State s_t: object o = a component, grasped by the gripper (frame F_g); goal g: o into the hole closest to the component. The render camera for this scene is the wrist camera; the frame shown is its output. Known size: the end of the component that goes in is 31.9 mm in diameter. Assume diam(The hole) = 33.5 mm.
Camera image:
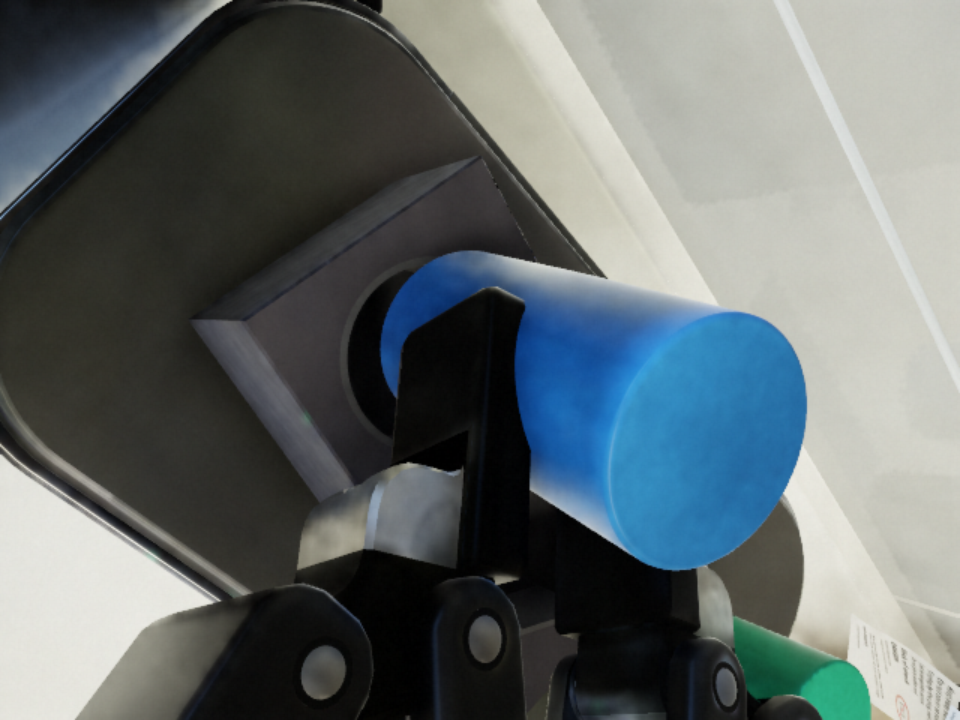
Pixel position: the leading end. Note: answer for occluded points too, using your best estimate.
(462, 338)
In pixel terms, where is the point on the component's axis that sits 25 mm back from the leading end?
(541, 374)
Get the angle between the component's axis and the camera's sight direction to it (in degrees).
32
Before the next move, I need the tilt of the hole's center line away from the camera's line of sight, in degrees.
29
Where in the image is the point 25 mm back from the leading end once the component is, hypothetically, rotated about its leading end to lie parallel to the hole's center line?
(547, 343)
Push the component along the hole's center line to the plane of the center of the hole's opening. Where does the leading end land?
(444, 337)
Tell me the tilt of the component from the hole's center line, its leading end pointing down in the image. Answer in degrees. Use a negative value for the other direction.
-11
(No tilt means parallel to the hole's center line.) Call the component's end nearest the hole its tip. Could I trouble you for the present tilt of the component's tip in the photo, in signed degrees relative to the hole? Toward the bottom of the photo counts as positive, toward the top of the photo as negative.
-11°
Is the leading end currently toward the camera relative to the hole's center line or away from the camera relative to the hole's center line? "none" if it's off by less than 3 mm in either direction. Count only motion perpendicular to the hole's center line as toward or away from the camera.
none
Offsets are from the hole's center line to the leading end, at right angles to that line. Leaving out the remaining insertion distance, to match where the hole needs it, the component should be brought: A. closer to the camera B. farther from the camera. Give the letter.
A
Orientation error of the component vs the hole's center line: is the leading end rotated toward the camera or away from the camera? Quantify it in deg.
1° away
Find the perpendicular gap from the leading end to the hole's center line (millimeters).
3.9
